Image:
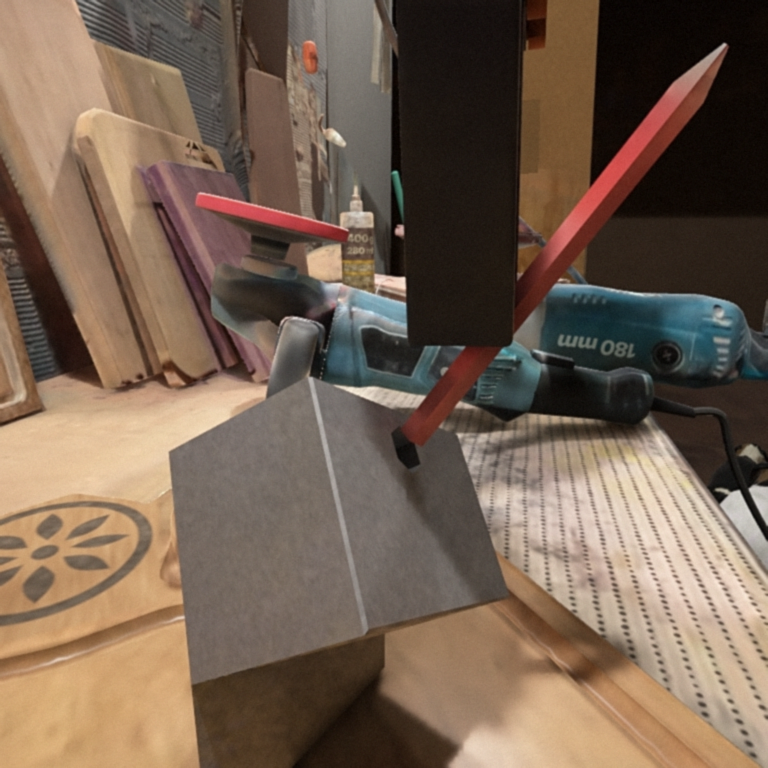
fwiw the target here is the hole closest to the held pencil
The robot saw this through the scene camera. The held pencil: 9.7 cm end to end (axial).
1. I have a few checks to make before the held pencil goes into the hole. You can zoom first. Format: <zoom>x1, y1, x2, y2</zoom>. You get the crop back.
<zoom>350, 300, 550, 500</zoom>
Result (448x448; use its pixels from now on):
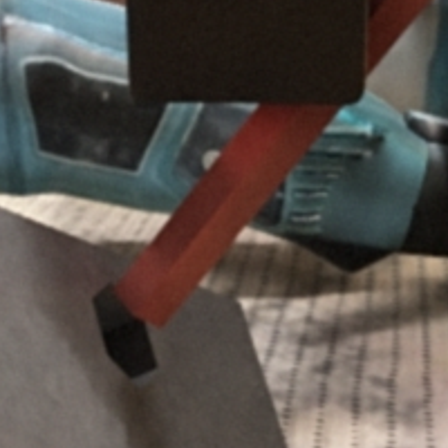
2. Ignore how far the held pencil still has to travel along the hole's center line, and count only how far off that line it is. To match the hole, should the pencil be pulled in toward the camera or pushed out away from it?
Pulled in
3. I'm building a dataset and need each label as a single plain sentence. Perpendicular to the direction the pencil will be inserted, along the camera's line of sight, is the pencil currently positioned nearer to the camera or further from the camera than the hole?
It is positioned further from the camera.
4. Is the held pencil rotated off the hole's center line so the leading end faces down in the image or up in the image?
down
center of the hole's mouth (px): [125, 334]
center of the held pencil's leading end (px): [141, 304]
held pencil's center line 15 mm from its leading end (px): [226, 198]
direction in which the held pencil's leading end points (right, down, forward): [-0.57, 0.76, 0.33]
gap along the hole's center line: 2 mm
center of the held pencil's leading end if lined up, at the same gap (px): [142, 327]
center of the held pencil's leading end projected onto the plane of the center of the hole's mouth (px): [124, 311]
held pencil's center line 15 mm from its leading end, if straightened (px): [265, 249]
